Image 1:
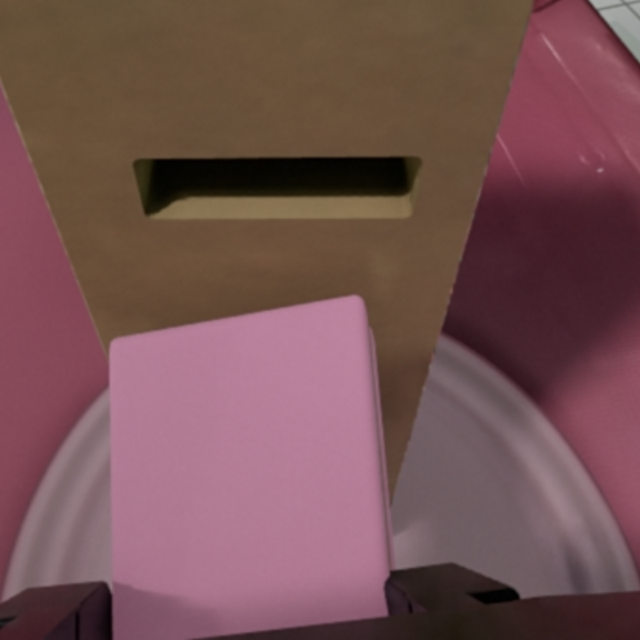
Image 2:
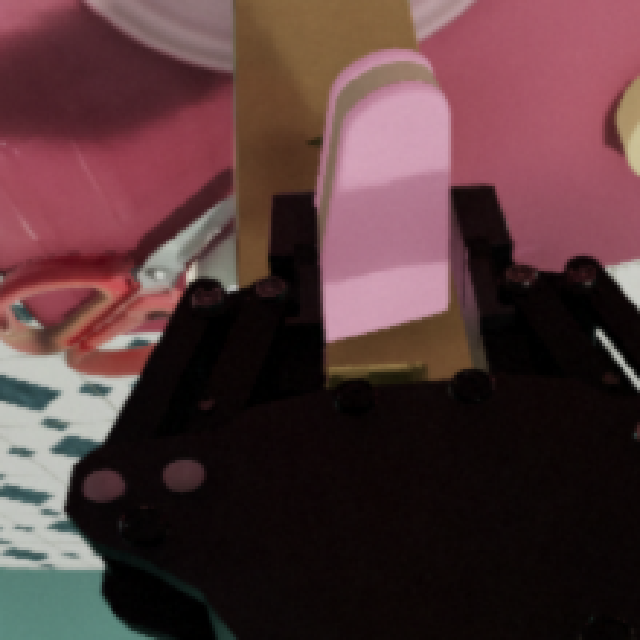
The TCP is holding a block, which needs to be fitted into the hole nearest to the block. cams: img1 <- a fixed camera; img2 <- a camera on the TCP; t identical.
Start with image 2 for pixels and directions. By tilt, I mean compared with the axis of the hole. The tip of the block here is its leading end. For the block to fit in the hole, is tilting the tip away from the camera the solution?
No
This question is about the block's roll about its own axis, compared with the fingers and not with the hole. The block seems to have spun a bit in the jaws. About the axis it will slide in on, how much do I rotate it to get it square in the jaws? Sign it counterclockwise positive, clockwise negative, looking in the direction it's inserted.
-13°
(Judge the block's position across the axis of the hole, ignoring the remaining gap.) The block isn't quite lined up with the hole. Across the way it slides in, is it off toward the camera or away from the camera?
away
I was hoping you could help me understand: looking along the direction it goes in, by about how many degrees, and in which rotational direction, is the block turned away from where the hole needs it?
11° counterclockwise
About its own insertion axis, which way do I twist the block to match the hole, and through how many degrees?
Clockwise, through 11 degrees.
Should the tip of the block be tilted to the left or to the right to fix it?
The tip should be tilted to the left.
